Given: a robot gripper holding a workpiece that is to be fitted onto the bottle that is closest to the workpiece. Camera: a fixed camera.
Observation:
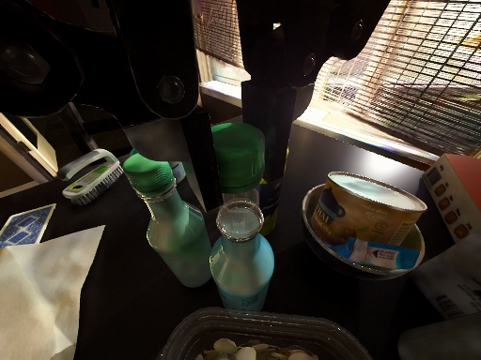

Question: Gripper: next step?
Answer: Shift the workpiece 1.9 mm towards the camera. Then guide it straight on.
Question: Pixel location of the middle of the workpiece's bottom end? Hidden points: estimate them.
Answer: [234, 174]
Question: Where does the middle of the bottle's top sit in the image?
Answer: [238, 196]
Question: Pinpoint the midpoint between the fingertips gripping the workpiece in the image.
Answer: [236, 181]
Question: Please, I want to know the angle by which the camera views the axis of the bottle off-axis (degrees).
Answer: 43
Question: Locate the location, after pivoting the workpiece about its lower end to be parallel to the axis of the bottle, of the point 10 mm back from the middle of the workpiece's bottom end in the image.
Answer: [233, 155]
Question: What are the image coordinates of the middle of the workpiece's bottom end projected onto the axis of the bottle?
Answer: [237, 176]
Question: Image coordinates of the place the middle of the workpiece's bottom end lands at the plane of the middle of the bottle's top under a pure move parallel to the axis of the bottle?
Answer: [236, 194]
